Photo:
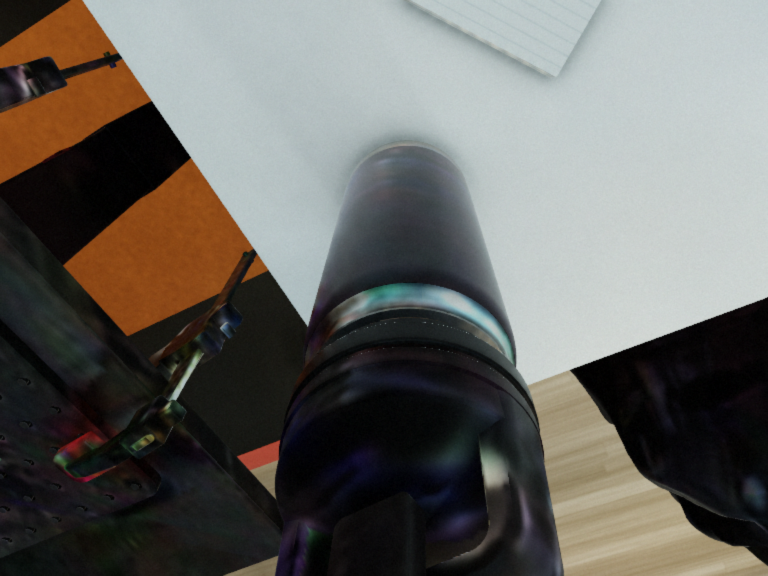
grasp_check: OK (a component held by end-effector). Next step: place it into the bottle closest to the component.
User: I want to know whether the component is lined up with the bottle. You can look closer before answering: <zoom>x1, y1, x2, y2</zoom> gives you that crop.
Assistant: <zoom>130, 120, 560, 550</zoom>
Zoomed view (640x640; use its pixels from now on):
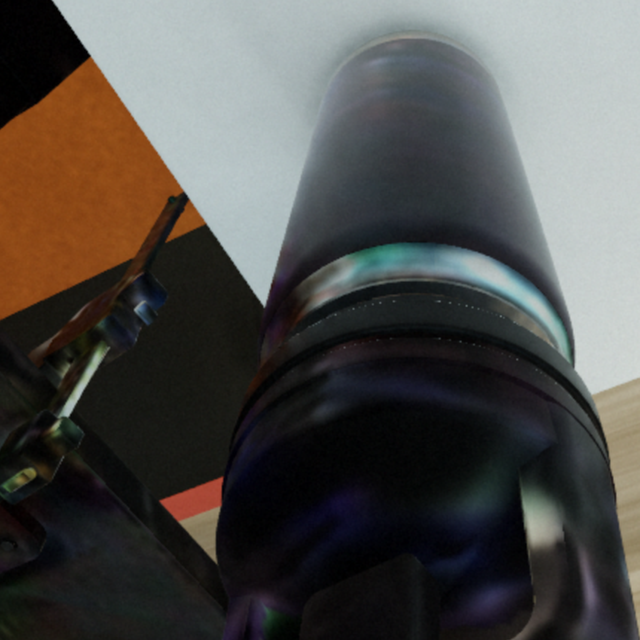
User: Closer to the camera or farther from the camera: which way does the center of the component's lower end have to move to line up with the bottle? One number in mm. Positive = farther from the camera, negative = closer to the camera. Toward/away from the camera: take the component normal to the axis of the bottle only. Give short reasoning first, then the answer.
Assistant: Leading end at [417, 430], bottle at [415, 411]
Gap along the axis ≈ 21.5 mm
Pushed straight in, it lands at [416, 370]
Its miss has a component of 41.4 px closer to the camera
Scale that way ≈ 3.21 px/mm
Offset = 41.4 / 3.21 = 12.9 mm
So: +12.9
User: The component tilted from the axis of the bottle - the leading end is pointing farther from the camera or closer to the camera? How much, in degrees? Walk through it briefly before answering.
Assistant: Leading end at [417, 430]
30 mm back along its center line: [416, 535]
If it were straight, that would be at [419, 538]
The difference has a component of 2.7 px closer to the camera
At about 3.75 px/mm, that's 2.7 / 3.75 = 0.7 mm
Its back end leans asin(0.7 / 30) = 1° that way, so its leading end points farther from the camera
So: farther, 1 degree
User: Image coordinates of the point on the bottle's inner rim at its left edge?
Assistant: [275, 412]
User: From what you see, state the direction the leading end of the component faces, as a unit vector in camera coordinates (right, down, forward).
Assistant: [0.05, -0.47, 0.88]
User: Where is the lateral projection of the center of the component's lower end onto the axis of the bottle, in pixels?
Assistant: [416, 473]
